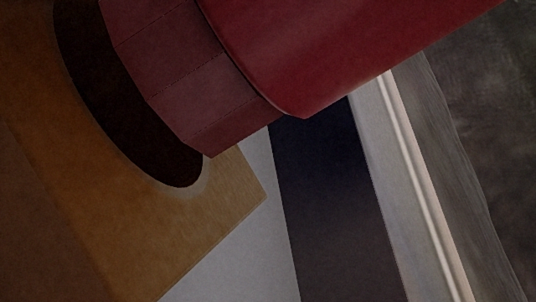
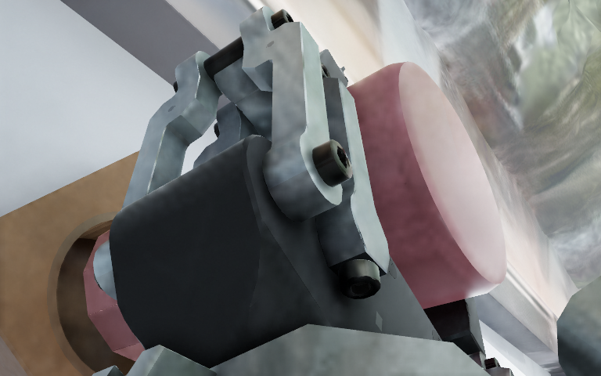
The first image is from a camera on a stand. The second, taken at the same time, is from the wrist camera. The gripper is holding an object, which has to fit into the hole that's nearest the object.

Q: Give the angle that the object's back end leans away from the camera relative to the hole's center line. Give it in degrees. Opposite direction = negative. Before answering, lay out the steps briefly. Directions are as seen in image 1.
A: Leading end at (165, 67)
30 mm back along its center line: (251, 12)
If it were straight, that would be at (251, 13)
The difference has a component of 1.2 px away from the camera
At about 0.87 px/mm, that's 1.2 / 0.87 = 1.4 mm
Its back end leans asin(1.4 / 30) = 3° that way, so its leading end points toward the camera
=> 3
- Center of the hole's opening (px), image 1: (133, 84)
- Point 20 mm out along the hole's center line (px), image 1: (188, 49)
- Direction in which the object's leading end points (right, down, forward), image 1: [-0.83, 0.49, 0.26]
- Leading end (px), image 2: (152, 288)
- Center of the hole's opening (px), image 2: (134, 296)
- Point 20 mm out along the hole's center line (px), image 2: (167, 286)
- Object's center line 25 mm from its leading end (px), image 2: (193, 272)
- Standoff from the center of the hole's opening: 11.0 mm
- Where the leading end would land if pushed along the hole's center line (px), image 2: (134, 294)
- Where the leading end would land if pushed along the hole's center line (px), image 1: (136, 85)
